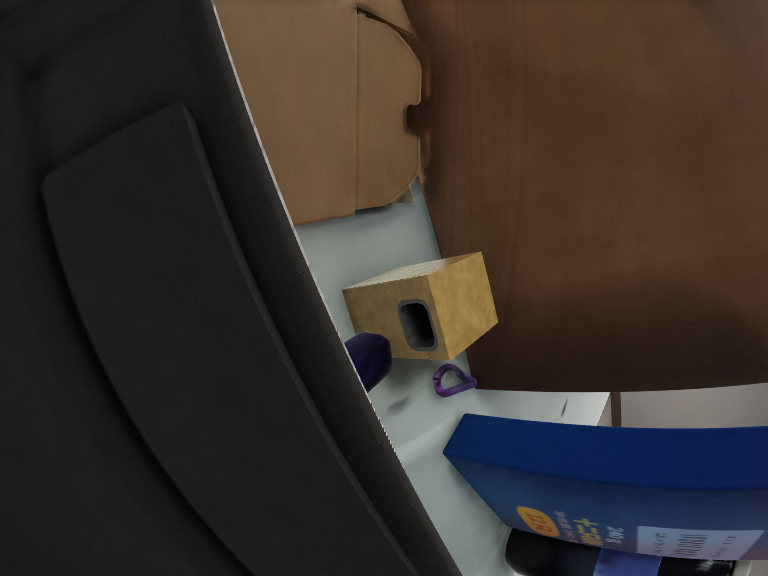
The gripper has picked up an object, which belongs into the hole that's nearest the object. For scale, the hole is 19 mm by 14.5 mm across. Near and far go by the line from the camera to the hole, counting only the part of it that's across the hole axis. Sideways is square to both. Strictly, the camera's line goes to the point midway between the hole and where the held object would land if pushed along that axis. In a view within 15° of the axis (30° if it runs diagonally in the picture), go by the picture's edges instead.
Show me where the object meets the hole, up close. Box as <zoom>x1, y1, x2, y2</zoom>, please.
<zoom>330, 240, 490, 400</zoom>
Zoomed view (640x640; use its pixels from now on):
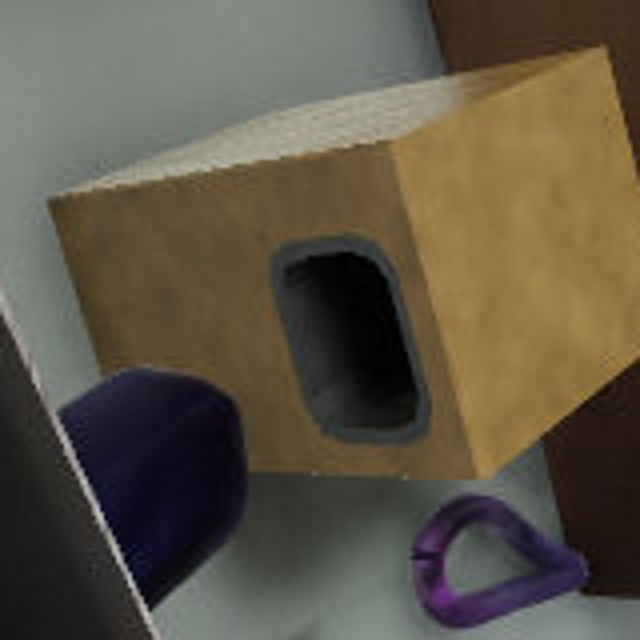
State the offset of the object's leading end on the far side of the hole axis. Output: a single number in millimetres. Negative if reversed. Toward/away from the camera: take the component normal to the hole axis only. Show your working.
Leading end at (203, 430), hole at (348, 343)
Gap along the axis ≈ 21.7 mm
Pushed straight in, it lands at (351, 344)
Its miss has a component of 1.3 px closer to the camera
Scale that way ≈ 6.95 px/mm
Offset = 1.3 / 6.95 = 0.2 mm
Answer: -0.2
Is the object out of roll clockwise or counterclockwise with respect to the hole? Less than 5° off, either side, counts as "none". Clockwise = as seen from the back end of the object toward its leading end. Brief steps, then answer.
Across its leading end, its midline runs from (193, 367) to (212, 489)
Matched to the hole, that would run from (178, 366) to (227, 491)
So it's rolled about 15° clockwise
Answer: Clockwise
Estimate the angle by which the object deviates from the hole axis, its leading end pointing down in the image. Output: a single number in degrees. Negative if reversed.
-7
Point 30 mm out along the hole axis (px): (134, 466)
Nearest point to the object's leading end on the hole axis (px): (200, 428)
